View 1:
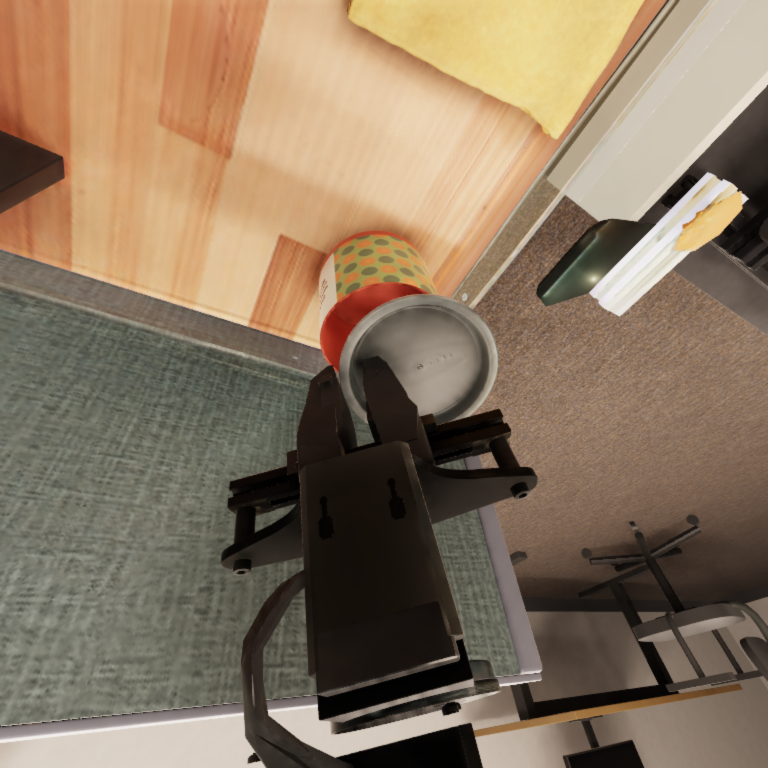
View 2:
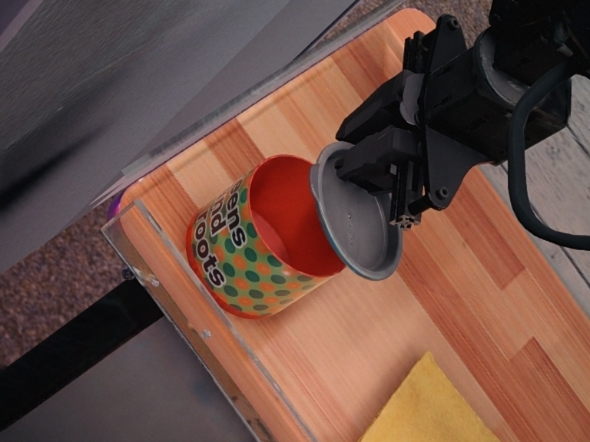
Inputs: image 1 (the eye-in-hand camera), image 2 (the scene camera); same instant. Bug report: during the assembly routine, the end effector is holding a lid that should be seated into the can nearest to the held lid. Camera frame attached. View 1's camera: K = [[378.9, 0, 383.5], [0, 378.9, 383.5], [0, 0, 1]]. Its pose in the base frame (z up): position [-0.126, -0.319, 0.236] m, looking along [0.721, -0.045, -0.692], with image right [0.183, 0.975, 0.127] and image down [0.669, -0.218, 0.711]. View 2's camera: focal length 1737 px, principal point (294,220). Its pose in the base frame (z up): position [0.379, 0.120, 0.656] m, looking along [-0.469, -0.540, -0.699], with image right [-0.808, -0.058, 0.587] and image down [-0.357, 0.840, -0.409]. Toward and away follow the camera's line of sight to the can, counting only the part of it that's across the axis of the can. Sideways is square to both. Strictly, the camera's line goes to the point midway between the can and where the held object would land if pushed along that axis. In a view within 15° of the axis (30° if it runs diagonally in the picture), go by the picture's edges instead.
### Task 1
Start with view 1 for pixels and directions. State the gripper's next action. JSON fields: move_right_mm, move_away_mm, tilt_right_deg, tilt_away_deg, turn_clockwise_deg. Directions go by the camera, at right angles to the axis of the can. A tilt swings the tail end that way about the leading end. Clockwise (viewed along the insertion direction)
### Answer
{"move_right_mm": -11.5, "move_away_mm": 5.4, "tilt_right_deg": 0, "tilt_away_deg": 16, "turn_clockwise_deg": 0}
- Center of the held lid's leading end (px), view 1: (417,366)
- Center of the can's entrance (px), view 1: (385,339)
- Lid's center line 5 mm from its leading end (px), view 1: (418,371)
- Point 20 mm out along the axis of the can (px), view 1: (390,367)
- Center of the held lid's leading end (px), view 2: (349,214)
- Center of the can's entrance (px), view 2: (303,215)
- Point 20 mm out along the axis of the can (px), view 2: (329,197)
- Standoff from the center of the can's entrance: 28.8 mm
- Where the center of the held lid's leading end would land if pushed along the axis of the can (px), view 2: (311,239)
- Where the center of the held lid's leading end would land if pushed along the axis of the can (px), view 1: (405,325)

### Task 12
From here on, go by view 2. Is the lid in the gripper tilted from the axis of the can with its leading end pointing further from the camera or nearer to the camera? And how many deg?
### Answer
Nearer, 10.8°

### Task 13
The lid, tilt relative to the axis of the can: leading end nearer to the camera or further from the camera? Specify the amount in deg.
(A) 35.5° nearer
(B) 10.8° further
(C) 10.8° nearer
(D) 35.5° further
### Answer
C
